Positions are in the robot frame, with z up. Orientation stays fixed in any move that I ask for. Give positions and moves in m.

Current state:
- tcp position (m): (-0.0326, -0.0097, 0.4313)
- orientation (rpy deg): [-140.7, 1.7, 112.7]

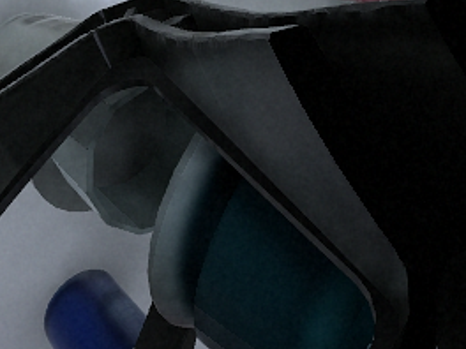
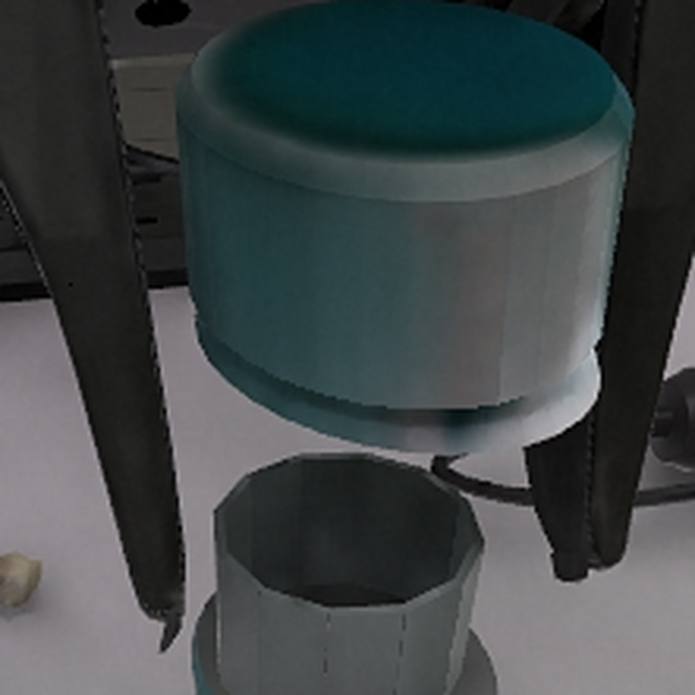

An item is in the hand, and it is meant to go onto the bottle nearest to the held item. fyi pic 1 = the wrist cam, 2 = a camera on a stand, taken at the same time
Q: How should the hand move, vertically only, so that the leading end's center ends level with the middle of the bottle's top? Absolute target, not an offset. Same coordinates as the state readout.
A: (-0.0326, -0.0097, 0.4067)
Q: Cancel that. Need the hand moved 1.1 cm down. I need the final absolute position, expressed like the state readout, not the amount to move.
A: (-0.0326, -0.0097, 0.4203)
